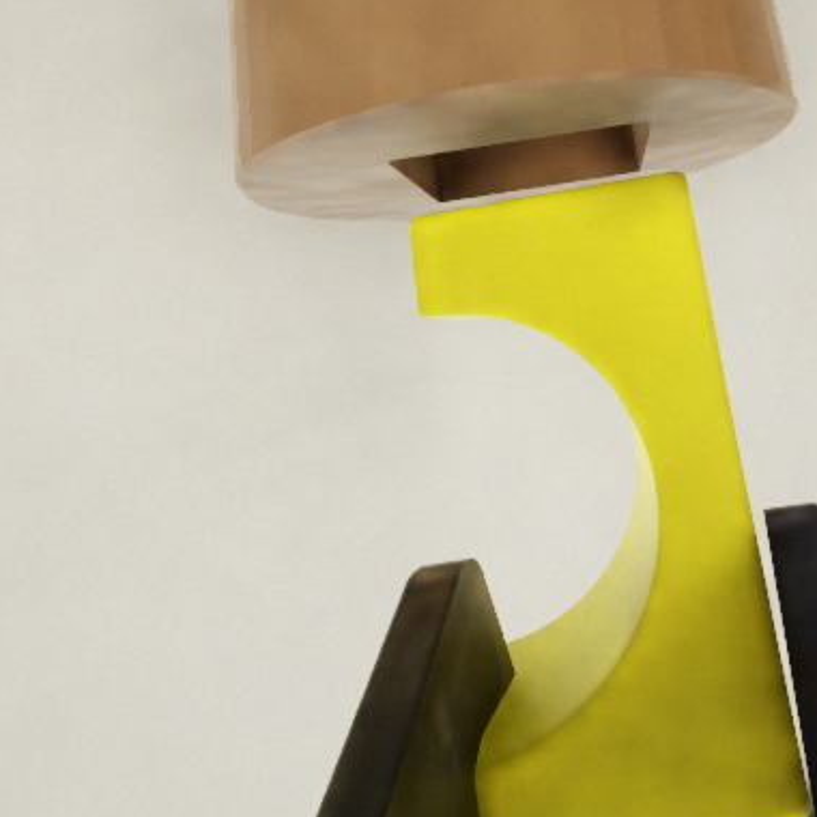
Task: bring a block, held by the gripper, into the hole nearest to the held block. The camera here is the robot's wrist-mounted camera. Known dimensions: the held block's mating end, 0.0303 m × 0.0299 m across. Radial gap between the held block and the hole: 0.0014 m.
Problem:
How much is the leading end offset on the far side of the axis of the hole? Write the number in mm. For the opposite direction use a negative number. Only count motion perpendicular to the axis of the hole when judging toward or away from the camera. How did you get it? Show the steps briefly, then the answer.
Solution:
Leading end at [550, 210], hole at [532, 167]
Gap along the axis ≈ 8.4 mm
Pushed straight in, it lands at [541, 145]
Its miss has a component of 20.7 px closer to the camera
Scale that way ≈ 1.64 px/mm
Offset = 20.7 / 1.64 = 12.6 mm
Final answer: -12.6
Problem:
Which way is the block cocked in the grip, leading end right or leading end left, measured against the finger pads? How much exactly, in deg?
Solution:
0°
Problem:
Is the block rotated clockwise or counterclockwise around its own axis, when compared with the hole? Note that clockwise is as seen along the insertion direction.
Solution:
clockwise
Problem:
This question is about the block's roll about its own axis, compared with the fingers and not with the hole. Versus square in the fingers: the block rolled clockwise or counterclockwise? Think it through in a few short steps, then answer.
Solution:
Across its leading end, its midline runs from [429, 231] to [667, 190]
Square in the fingers, that would run from [436, 233] to [668, 186]
So it's rolled about 13° clockwise
Final answer: clockwise
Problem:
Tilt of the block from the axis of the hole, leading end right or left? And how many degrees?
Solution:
left, 1°
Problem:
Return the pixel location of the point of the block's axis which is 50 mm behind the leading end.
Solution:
[624, 668]
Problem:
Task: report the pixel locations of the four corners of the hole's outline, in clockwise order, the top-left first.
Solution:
[385, 161], [654, 119], [639, 171], [439, 203]
